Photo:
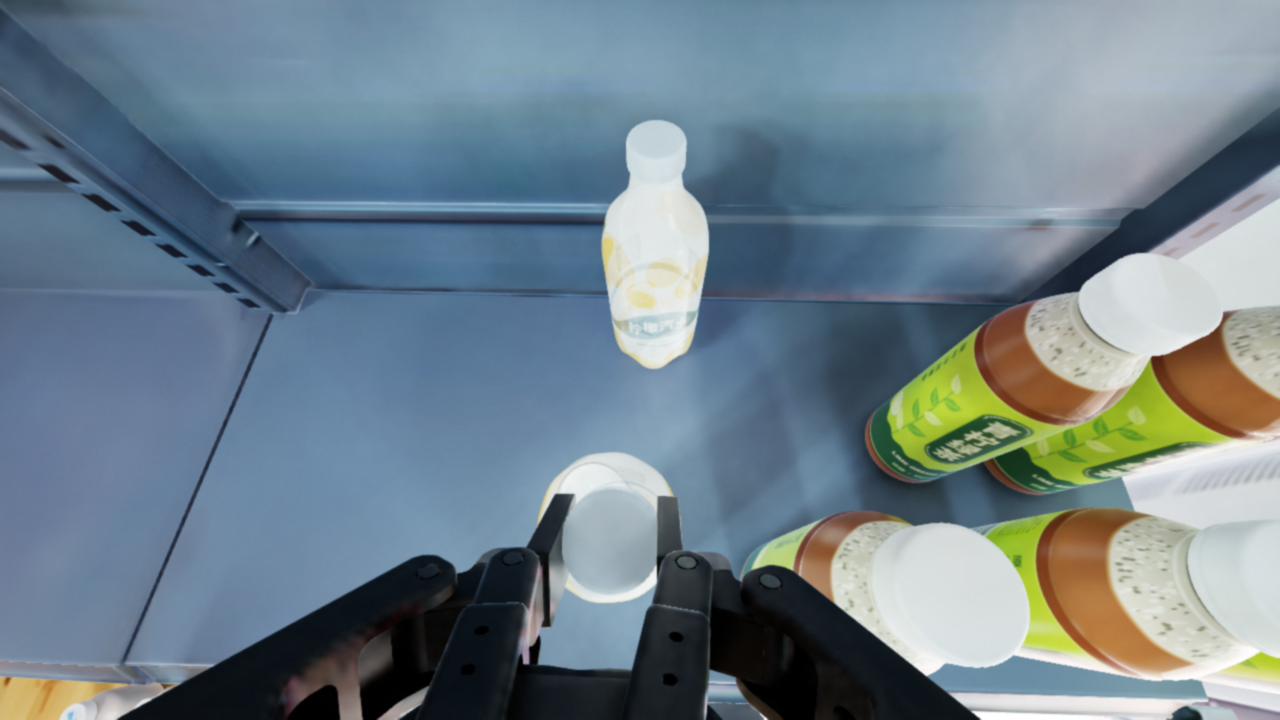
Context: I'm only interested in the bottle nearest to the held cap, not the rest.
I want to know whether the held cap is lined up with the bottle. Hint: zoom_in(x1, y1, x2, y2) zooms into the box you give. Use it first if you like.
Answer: zoom_in(500, 390, 740, 630)
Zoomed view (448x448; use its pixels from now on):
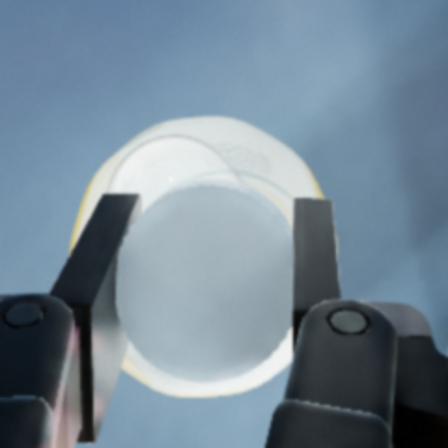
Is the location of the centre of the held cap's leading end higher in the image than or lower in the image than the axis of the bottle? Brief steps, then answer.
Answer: Leading end at (213, 269), bottle at (171, 201)
Gap along the axis ≈ 6.2 mm
Pushed straight on, it lands at (216, 272)
Its miss has a component of 71.3 px down in the image
Scale that way ≈ 5.82 px/mm
Offset = 71.3 / 5.82 = 12.3 mm
Final answer: Lower
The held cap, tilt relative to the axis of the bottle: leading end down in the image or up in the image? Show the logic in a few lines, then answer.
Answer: Leading end at (213, 269)
10 mm back along its center line: (208, 278)
If it were straight, that would be at (208, 263)
The difference has a component of 14.5 px down in the image
At about 6.64 px/mm, that's 14.5 / 6.64 = 2.2 mm
Its top leans asin(2.2 / 10) = 13° that way, so its leading end points up in the image
Final answer: Up
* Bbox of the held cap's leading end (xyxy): [125, 178, 301, 364]
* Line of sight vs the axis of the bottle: 11 degrees
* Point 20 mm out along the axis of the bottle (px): (156, 181)
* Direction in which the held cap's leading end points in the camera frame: [0.02, 0.21, 0.98]
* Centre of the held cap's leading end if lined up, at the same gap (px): (167, 195)
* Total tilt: 13 degrees
